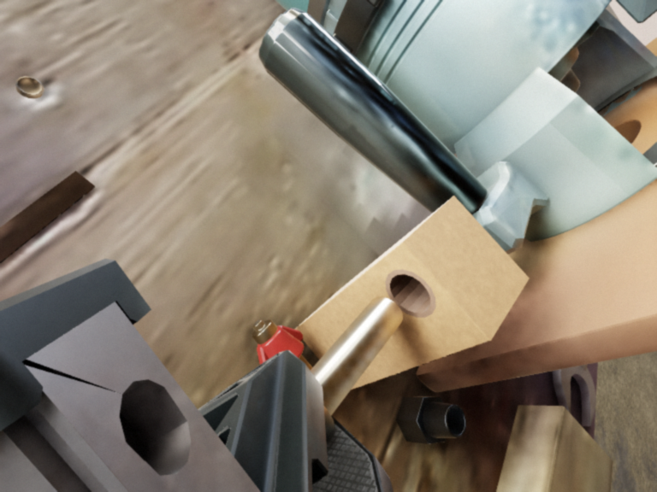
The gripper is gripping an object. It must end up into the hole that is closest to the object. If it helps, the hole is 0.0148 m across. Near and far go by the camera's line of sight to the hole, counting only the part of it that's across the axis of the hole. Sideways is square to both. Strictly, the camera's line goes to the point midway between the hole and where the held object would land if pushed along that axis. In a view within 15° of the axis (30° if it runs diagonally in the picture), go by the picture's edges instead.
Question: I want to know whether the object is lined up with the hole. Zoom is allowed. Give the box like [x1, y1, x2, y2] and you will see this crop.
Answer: [270, 220, 470, 420]
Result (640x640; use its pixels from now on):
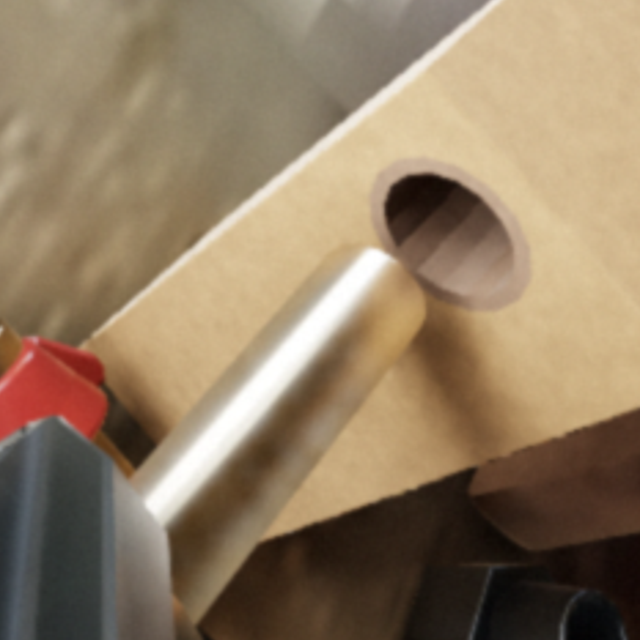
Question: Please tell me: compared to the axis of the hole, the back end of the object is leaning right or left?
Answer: Right
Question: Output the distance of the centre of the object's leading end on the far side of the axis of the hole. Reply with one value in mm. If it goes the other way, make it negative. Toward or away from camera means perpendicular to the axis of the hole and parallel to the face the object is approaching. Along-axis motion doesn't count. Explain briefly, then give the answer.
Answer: Leading end at [376, 287], hole at [447, 235]
Gap along the axis ≈ 5.3 mm
Pushed straight in, it lands at [403, 258]
Its miss has a component of 46.3 px away from the camera
Scale that way ≈ 6.25 px/mm
Offset = 46.3 / 6.25 = 7.4 mm
=> +7.4
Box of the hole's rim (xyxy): [384, 172, 514, 296]
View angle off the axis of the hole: 48 deg
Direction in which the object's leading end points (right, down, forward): [0.59, -0.50, 0.63]
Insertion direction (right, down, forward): [0.63, -0.48, 0.61]
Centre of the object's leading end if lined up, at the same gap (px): [419, 265]
